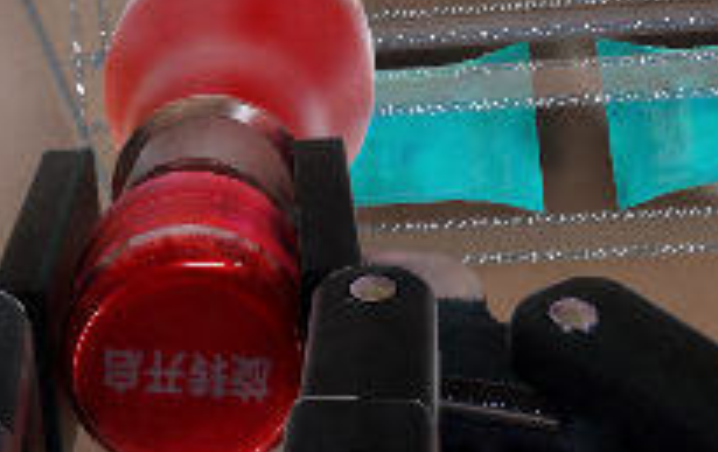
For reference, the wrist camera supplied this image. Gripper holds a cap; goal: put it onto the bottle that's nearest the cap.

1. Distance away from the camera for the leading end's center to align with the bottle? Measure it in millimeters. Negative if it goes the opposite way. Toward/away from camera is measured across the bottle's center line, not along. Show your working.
Leading end at (194, 278), bottle at (198, 249)
Gap along the axis ≈ 4.4 mm
Pushed straight on, it lands at (197, 263)
Its miss has a component of 13.1 px farther from the camera
Scale that way ≈ 7.75 px/mm
Offset = 13.1 / 7.75 = 1.7 mm
Answer: -1.7
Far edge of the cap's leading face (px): (167, 382)
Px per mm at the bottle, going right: 7.9
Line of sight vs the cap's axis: 29°
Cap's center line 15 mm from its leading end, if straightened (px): (179, 339)
